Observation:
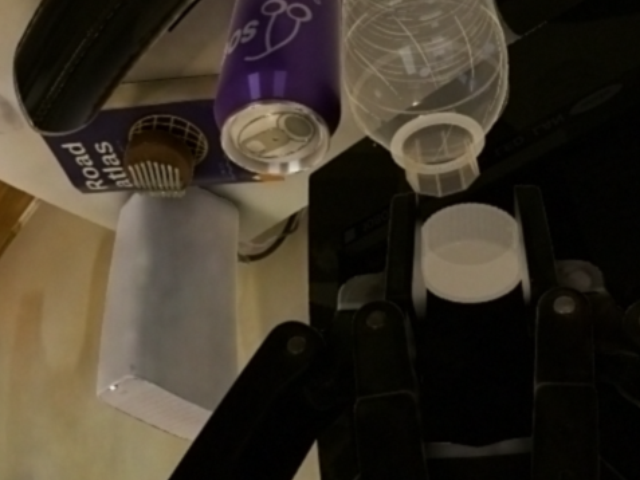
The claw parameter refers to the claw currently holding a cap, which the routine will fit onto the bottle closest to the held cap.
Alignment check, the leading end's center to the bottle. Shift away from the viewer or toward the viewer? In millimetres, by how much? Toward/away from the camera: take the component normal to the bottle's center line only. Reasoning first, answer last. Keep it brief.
Leading end at x=470, y=237, bottle at x=443, y=176
Gap along the axis ≈ 26.9 mm
Pushed straight on, it lands at x=455, y=162
Its miss has a component of 11.7 px toward the viewer
Scale that way ≈ 1.79 px/mm
Offset = 11.7 / 1.79 = 6.5 mm
So: away, 6.5 mm
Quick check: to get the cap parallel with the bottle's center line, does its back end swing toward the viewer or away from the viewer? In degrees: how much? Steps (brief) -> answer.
If it were straight, the cap would be seen about 63° from end-on
It's seen about 49° from end-on
Its back end leans 63 - 49 = 14° toward the viewer, so its leading end points away from the viewer
So: away, 14°
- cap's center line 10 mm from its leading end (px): x=471, y=265
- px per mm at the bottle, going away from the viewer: 1.7
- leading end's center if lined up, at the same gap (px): x=456, y=250
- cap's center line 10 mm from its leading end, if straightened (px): x=476, y=269
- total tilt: 15°
